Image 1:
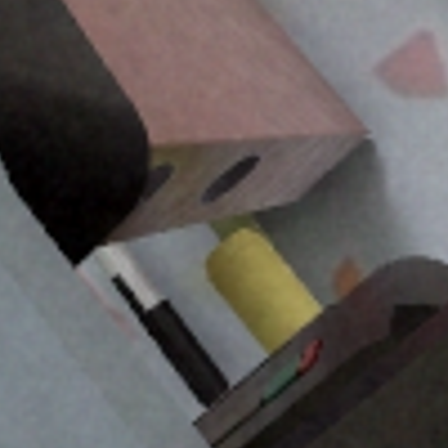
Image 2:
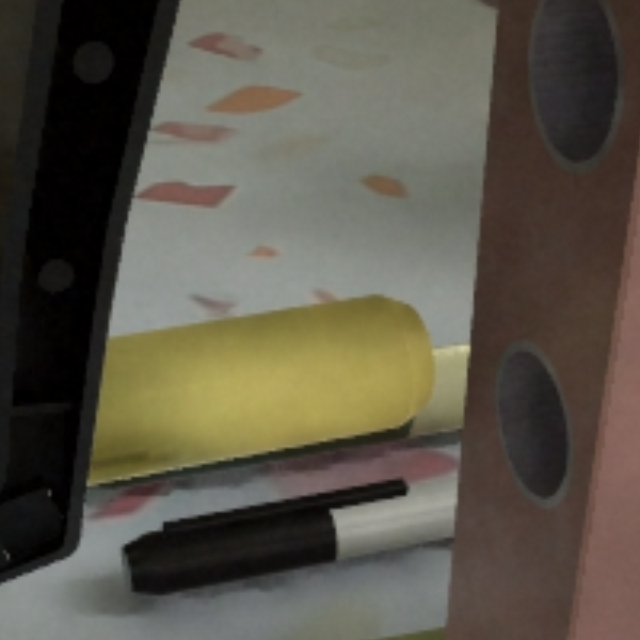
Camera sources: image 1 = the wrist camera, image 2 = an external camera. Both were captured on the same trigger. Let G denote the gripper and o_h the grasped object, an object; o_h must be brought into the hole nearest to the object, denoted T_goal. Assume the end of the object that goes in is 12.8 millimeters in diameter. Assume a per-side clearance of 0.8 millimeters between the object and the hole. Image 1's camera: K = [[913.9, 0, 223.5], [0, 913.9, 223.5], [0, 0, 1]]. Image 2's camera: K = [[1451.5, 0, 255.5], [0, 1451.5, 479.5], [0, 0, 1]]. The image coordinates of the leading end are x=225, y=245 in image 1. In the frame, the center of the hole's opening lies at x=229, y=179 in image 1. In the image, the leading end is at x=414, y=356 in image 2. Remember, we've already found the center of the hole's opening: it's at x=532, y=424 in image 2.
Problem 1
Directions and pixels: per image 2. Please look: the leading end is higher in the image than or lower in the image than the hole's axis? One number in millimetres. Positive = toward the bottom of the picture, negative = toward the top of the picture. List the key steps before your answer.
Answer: Leading end at x=414, y=356, hole at x=532, y=424
Gap along the axis ≈ 9.8 mm
Pushed straight in, it lands at x=508, y=340
Its miss has a component of 87.2 px toward the top of the picture
Scale that way ≈ 10.37 px/mm
Offset = 87.2 / 10.37 = 8.4 mm
So: -8.4
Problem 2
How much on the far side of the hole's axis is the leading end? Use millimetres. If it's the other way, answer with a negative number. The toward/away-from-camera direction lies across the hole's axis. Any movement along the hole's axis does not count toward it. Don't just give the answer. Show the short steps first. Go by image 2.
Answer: Image 2: leading end at x=414, y=356, hole at x=532, y=424
Image 1: leading end at x=225, y=245, hole at x=229, y=179
Let g be the gap along the axis, d the offset away from image 2's camera, and s the offset downward in image 2
s ≈ -8.4 mm
In image 2 it looks 9.7 mm out along the axis: 0.91 g + 0.42 d + 0.01 s = 9.7
In image 1 it looks -8.2 mm across the axis (right is positive): -0.57 d + 0.82 s = -8.2
Solving: g = 9.7 mm, d = 2.3 mm
So: 2.3
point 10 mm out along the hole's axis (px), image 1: x=262, y=220
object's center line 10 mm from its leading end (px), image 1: x=259, y=287
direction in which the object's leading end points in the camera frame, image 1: [-0.62, -0.76, 0.21]
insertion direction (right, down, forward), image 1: [-0.61, -0.77, 0.20]
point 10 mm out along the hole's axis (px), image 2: x=435, y=442
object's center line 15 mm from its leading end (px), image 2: x=265, y=382
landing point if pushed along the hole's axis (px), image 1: x=192, y=204
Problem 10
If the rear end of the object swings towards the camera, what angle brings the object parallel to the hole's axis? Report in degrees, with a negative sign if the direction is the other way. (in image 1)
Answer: -1
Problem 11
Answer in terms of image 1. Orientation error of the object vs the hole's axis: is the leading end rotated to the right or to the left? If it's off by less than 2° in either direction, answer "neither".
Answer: neither
